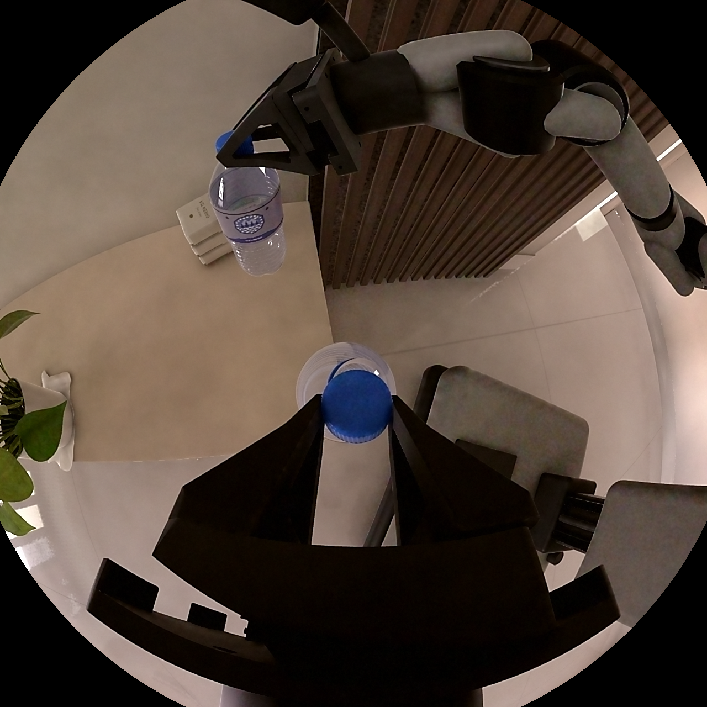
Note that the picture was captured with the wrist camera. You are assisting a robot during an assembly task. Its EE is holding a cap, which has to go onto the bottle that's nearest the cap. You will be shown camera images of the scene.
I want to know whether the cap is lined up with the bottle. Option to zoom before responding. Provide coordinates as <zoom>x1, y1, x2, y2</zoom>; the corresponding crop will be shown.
<zoom>270, 350, 430, 510</zoom>
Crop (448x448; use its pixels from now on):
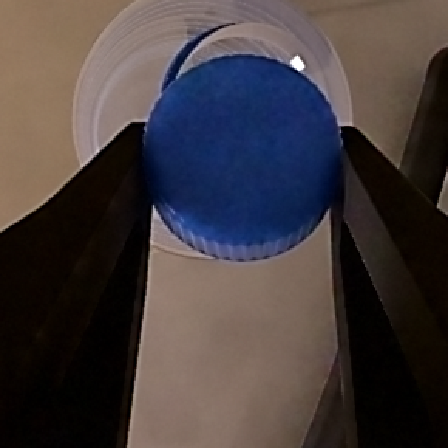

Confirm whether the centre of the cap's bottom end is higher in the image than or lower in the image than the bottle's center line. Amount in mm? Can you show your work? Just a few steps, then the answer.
Leading end at [242, 168], bottle at [253, 98]
Gap along the axis ≈ 6.9 mm
Pushed straight on, it lands at [235, 168]
Its miss has a component of 69.5 px toward the bottom of the picture
Scale that way ≈ 6.05 px/mm
Offset = 69.5 / 6.05 = 11.5 mm
=> lower, 11.5 mm

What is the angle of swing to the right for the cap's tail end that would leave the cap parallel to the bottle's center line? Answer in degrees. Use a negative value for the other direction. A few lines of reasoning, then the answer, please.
Leading end at [242, 168]
10 mm back along its center line: [242, 150]
If it were straight, that would be at [253, 168]
The difference has a component of 10.1 px to the left
At about 6.92 px/mm, that's 10.1 / 6.92 = 1.5 mm
Its tail end leans asin(1.5 / 10) = 9° that way, so its leading end points to the right
=> 9

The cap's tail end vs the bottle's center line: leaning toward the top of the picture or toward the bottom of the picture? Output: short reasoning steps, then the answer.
Leading end at [242, 168]
10 mm back along its center line: [242, 150]
If it were straight, that would be at [253, 168]
The difference has a component of 18.8 px toward the top of the picture
At about 7.0 px/mm, that's 18.8 / 7.0 = 2.7 mm
Its tail end leans asin(2.7 / 10) = 16° that way, so its leading end points toward the bottom of the picture
=> up

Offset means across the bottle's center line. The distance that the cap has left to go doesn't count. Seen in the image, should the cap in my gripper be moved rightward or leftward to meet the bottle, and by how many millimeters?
Rightward, 3.0 mm
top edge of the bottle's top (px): [252, 22]
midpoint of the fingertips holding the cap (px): [242, 155]
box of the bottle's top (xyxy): [177, 23, 326, 175]
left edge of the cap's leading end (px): [147, 171]
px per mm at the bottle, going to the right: 5.9
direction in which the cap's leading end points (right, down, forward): [0.01, 0.46, 0.89]
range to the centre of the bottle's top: 12.6 cm
